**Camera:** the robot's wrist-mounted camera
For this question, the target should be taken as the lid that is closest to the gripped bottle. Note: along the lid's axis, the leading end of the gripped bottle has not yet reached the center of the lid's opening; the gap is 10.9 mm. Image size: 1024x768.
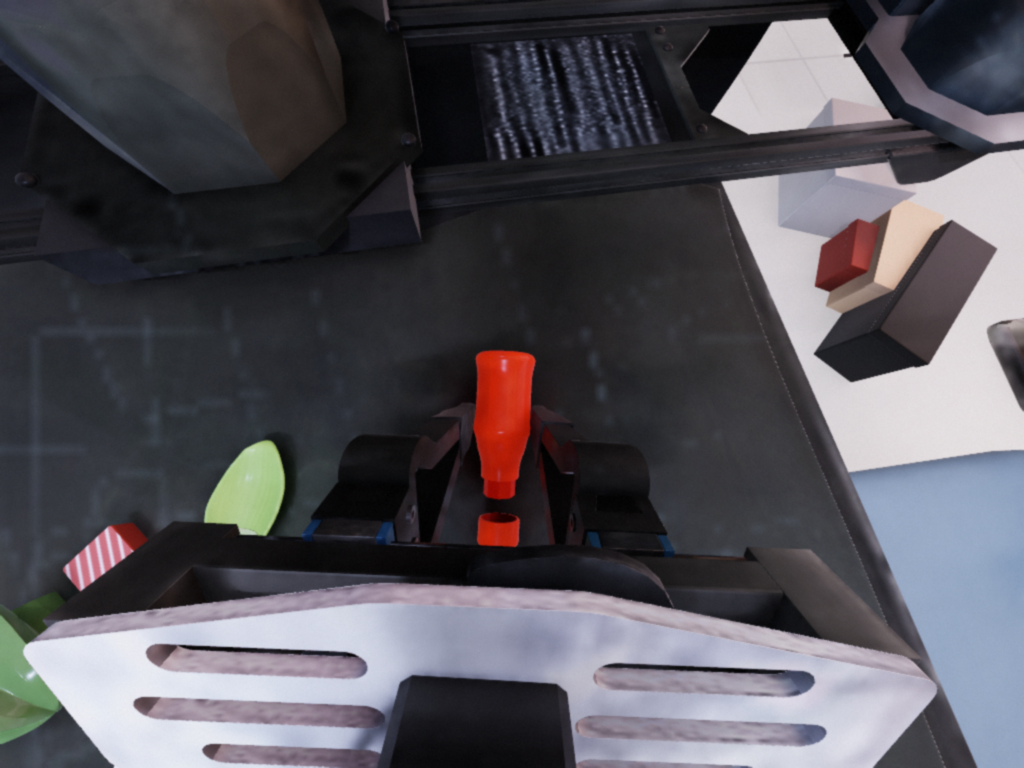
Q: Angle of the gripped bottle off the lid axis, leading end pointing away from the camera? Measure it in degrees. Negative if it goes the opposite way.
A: 7
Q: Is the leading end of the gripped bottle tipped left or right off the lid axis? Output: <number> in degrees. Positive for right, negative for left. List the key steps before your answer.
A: Leading end at (499, 494)
50 mm back along its center line: (503, 395)
If it were straight, that would be at (504, 396)
The difference has a component of 0.8 px left
At about 1.92 px/mm, that's 0.8 / 1.92 = 0.4 mm
Its rear end leans asin(0.4 / 50) = 0° that way
So: 0
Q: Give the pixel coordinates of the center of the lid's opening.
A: (499, 517)
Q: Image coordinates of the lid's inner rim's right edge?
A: (516, 518)
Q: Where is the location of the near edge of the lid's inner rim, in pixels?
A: (498, 522)
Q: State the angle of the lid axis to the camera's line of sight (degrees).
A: 76°
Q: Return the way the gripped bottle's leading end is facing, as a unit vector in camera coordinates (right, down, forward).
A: [-0.05, 1.00, -0.02]
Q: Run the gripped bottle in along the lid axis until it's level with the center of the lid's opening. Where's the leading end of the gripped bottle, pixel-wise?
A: (497, 516)
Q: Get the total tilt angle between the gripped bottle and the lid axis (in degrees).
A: 7°
